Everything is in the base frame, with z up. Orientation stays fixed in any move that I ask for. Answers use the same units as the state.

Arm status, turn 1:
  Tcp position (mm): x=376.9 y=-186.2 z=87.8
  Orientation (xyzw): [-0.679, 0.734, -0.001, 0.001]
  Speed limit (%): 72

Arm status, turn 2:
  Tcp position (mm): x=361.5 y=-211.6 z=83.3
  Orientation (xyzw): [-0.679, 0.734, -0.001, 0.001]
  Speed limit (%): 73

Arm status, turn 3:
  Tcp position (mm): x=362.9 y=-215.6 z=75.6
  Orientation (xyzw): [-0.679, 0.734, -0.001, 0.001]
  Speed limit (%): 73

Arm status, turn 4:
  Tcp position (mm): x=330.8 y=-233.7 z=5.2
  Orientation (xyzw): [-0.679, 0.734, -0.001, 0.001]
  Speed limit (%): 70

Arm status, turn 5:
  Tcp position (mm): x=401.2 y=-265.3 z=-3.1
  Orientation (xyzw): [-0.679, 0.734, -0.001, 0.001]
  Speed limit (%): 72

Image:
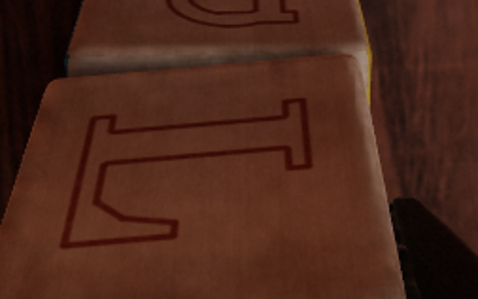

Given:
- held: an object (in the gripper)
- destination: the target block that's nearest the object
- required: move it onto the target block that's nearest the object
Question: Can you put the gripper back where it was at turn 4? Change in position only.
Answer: x=-70.4 y=31.6 z=8.3
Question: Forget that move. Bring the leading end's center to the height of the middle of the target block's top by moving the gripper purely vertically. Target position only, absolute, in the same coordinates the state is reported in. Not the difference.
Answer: x=401.2 y=-265.3 z=-3.5
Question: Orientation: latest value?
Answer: [-0.679, 0.734, -0.001, 0.001]
